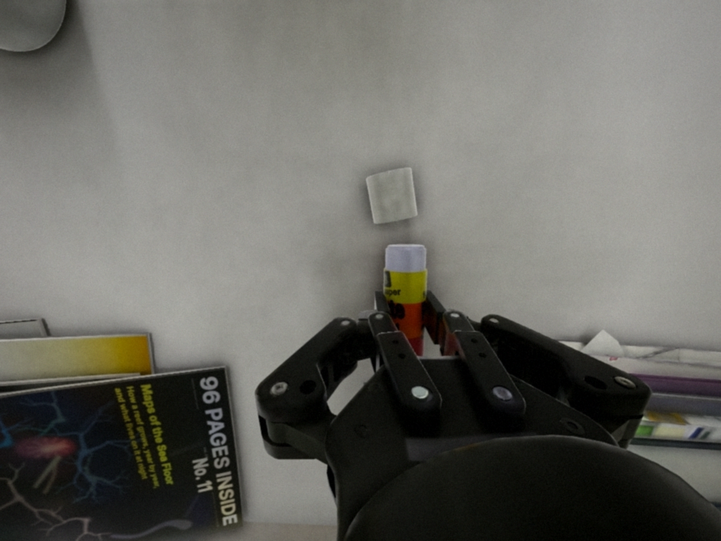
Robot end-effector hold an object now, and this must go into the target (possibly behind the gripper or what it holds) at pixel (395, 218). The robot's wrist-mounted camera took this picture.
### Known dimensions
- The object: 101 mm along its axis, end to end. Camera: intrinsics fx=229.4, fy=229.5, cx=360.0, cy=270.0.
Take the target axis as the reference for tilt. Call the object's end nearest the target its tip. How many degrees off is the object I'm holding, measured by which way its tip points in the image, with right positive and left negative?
10°
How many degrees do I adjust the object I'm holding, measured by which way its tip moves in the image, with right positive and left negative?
-10°
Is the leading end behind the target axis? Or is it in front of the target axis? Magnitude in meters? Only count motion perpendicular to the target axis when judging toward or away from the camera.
Hard to tell from this view: somewhere between 0.012 m in front and 0.017 m behind. A closer look or another angle would help.
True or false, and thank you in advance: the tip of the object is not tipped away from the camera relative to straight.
False
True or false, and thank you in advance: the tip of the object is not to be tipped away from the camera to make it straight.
True
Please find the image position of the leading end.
[405, 245]
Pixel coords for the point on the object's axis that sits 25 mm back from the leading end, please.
[404, 281]
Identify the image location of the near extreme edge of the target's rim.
[395, 220]
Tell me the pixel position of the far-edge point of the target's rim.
[395, 217]
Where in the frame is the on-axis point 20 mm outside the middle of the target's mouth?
[399, 247]
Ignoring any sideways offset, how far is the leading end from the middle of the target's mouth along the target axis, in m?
0.018 m
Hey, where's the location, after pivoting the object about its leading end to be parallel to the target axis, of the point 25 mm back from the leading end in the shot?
[410, 279]
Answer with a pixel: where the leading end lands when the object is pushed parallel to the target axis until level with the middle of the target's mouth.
[401, 218]
